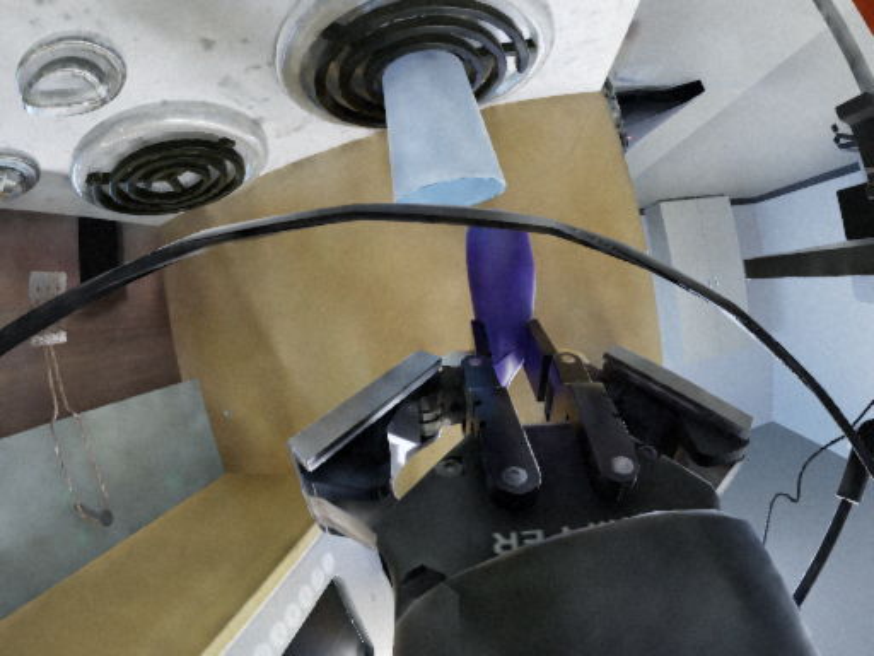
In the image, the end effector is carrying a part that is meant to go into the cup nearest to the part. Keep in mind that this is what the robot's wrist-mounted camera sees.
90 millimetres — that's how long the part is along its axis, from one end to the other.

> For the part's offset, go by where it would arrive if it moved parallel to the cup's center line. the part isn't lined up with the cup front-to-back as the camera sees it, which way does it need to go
forward, toward the camera

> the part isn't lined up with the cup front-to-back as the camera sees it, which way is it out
back, away from the camera

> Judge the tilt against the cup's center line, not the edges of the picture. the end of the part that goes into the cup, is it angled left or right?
right

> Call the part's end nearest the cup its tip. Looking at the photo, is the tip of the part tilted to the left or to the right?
To the right.

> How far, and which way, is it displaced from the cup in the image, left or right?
17.7 mm right

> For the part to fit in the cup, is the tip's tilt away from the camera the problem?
Yes
